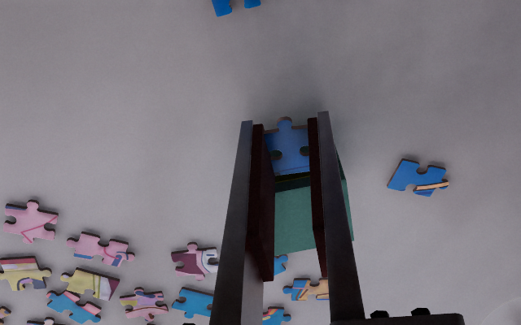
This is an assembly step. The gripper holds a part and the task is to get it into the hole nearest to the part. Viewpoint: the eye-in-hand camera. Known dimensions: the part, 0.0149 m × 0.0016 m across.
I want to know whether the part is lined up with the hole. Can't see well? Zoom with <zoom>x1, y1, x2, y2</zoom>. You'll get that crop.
<zoom>200, 80, 340, 220</zoom>
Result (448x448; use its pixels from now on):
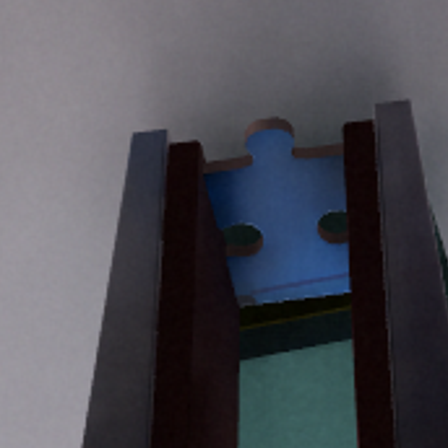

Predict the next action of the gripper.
Swing the part's back end 11° away from the camera, pivoting on its leading end. Roll it 6° counterclockwise, as seen from its back end. Move the part 5 mm away from the camera. Then push it straight in.

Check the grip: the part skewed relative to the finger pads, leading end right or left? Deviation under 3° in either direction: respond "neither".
neither

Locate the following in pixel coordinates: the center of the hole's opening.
x=299, y=301

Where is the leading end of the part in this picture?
x=304, y=293

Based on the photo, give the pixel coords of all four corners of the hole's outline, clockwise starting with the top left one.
x=215, y=305, x=379, y=272, x=386, y=298, x=218, y=331

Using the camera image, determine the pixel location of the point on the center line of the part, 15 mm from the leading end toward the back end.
x=282, y=195

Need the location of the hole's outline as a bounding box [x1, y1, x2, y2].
[215, 272, 386, 331]

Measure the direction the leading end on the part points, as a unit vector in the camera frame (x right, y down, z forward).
[0.19, 0.64, 0.75]

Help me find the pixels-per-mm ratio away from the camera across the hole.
5.9

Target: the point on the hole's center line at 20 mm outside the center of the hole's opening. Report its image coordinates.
x=267, y=149

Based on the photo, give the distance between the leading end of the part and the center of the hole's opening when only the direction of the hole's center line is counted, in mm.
5

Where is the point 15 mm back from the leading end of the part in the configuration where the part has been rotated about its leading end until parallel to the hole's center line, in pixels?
x=280, y=175

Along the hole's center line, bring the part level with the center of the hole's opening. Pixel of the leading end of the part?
x=311, y=328
